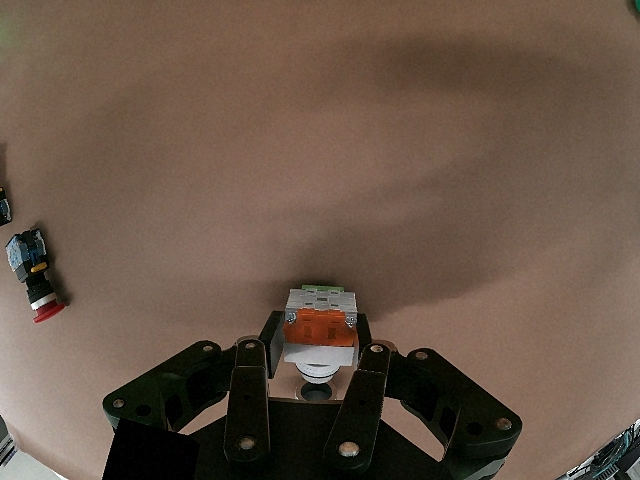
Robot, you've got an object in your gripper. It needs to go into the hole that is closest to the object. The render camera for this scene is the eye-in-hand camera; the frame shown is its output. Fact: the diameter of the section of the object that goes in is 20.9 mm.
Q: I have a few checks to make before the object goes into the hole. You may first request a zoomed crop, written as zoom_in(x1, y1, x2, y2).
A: zoom_in(250, 270, 410, 430)
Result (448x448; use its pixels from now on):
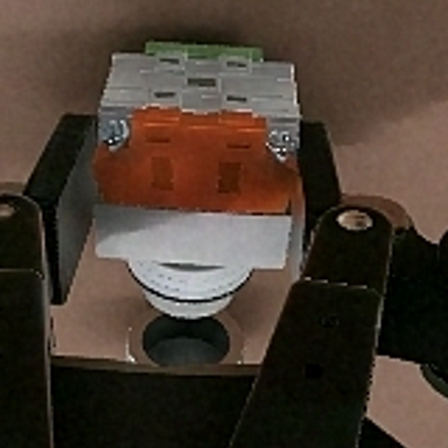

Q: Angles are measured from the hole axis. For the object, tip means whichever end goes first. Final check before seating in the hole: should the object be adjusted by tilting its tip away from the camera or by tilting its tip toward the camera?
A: It should be adjusted by tilting its tip 4° toward the camera.

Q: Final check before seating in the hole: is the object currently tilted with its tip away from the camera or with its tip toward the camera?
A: It is tilted with its tip 4° away from the camera.

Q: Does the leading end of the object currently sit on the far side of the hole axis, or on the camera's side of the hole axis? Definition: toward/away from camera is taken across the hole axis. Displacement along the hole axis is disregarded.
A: Camera's side

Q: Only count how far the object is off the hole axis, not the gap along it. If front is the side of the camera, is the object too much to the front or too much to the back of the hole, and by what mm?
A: Too much to the front, 2 mm.
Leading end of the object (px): [188, 284]
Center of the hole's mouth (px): [185, 340]
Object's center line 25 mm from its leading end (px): [194, 203]
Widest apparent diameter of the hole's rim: 89 px
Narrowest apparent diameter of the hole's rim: 62 px
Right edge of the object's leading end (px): [235, 286]
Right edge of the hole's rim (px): [230, 342]
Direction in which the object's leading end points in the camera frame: [-0.05, 0.93, 0.36]
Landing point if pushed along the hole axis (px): [185, 345]
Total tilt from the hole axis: 4 degrees
